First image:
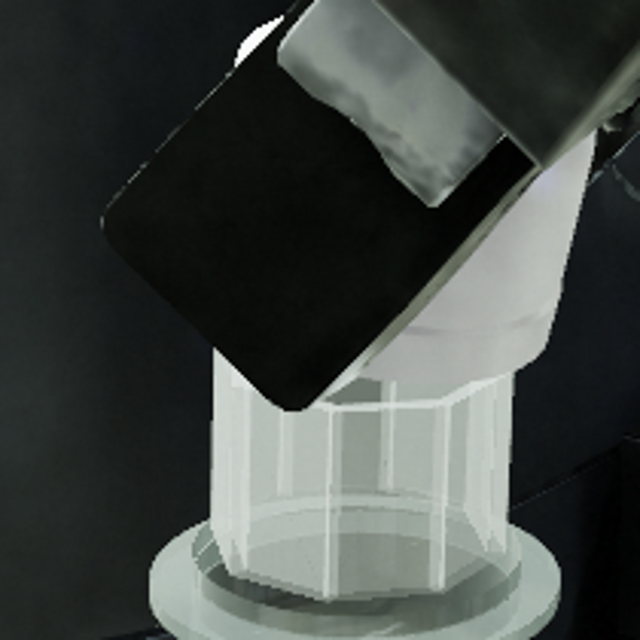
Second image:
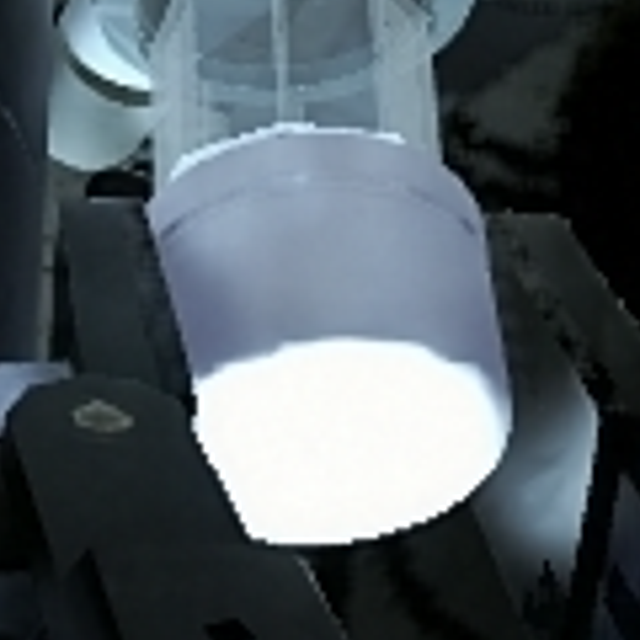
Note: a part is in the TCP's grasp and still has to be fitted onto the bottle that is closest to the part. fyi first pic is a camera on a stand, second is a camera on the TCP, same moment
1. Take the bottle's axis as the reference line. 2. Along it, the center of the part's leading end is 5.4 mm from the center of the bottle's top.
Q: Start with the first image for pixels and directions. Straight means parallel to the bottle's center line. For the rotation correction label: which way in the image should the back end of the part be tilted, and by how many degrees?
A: Left, 10.7°
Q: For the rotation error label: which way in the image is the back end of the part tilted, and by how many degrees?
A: Right, 10.7°
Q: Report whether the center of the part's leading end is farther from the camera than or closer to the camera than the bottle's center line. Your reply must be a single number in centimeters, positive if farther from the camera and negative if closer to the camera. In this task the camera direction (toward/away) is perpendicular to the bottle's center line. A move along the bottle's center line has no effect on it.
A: -0.03
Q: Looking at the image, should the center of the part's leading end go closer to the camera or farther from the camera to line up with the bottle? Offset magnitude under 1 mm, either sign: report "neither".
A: neither
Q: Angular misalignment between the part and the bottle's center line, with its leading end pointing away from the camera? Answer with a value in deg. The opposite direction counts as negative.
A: 5.4
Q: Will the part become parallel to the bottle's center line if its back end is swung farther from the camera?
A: yes
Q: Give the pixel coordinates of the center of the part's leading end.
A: [369, 296]
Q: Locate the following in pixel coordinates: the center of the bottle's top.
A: [364, 356]
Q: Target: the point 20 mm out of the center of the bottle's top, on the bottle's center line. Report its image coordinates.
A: [370, 126]
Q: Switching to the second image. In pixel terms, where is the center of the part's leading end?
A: [302, 252]
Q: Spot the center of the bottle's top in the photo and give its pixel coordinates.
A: [296, 198]
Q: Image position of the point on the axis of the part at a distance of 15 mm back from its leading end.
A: [320, 399]
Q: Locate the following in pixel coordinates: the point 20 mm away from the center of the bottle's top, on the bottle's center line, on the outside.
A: [310, 416]
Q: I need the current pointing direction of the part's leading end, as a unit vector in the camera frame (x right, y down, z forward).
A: [0.01, -0.78, 0.63]
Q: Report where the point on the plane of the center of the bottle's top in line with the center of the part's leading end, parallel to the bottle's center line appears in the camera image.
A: [298, 195]
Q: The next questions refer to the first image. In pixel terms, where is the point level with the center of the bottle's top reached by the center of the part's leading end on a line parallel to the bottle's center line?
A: [367, 358]
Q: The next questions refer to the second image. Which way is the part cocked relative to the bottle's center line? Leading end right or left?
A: left
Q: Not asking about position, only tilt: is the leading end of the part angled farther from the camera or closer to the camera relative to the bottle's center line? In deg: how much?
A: farther, 11.7°
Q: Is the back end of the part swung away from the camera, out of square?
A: No
